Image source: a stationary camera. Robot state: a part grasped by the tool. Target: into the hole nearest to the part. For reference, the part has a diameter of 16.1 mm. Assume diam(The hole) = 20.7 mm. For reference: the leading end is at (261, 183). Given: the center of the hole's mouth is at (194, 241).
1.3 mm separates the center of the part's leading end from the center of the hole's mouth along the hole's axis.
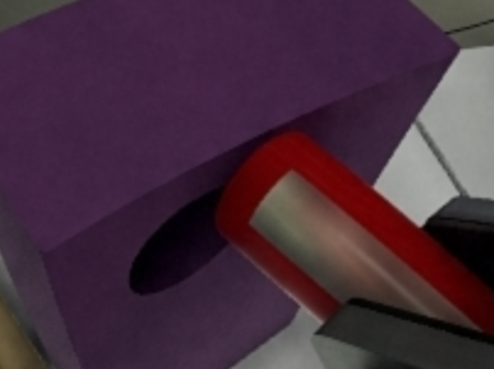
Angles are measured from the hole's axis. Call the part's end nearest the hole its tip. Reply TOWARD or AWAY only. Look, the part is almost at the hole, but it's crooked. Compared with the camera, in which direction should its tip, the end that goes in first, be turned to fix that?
TOWARD
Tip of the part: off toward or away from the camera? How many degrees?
Away, 3°
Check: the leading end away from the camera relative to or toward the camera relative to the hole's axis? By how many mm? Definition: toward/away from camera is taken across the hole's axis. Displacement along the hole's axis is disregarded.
3 mm toward
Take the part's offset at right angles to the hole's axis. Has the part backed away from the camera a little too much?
No
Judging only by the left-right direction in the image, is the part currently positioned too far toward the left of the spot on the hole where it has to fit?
No
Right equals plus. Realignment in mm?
-11 mm
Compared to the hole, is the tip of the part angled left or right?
Left.
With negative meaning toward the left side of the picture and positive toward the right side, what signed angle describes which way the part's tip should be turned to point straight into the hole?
+8°
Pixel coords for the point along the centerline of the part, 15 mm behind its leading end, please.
(351, 258)
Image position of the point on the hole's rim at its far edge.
(214, 257)
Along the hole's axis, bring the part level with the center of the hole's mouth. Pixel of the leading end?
(255, 176)
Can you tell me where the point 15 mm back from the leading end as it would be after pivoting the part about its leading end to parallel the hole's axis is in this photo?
(339, 271)
